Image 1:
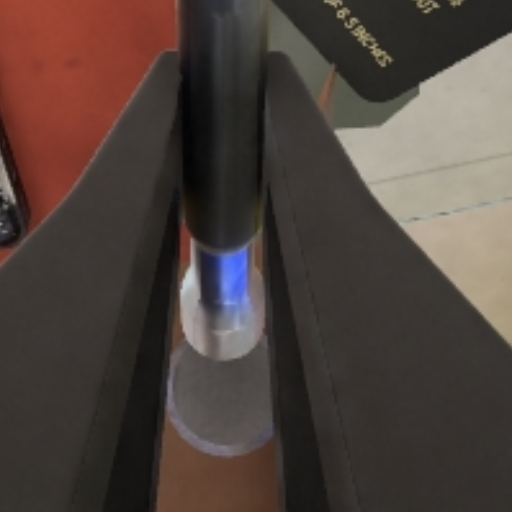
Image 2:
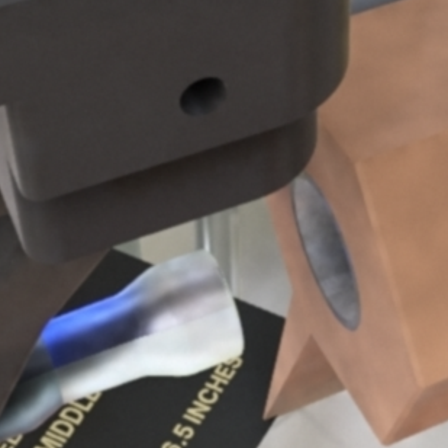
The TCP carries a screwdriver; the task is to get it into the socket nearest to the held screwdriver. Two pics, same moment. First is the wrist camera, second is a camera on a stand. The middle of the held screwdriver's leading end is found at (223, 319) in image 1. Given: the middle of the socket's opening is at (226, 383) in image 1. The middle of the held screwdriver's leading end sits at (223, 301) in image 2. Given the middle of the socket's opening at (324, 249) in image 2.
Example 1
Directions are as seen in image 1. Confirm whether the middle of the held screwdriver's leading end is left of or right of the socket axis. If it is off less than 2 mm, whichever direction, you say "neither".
neither
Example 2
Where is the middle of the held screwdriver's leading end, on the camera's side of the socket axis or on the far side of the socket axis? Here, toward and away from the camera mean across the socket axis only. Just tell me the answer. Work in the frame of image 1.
far side
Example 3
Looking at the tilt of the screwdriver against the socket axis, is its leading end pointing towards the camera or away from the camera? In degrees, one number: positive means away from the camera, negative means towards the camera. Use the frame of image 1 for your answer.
0
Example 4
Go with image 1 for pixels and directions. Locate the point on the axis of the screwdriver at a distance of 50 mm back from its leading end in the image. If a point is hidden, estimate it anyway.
(222, 59)
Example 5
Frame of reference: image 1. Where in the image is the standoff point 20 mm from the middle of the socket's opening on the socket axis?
(226, 297)
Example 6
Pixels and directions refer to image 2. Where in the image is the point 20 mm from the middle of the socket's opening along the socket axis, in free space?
(154, 311)
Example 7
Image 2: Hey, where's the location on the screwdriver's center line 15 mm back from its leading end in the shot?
(92, 349)
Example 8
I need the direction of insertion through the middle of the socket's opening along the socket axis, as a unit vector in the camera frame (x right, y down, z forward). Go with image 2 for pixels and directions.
[0.89, -0.29, 0.34]
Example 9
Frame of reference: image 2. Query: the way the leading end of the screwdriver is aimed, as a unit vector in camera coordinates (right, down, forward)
[0.89, -0.29, 0.34]
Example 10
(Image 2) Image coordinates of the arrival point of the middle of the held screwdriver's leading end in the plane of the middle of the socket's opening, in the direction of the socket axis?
(326, 262)
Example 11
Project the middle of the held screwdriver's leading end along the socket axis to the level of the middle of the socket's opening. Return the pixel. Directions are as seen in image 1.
(223, 370)
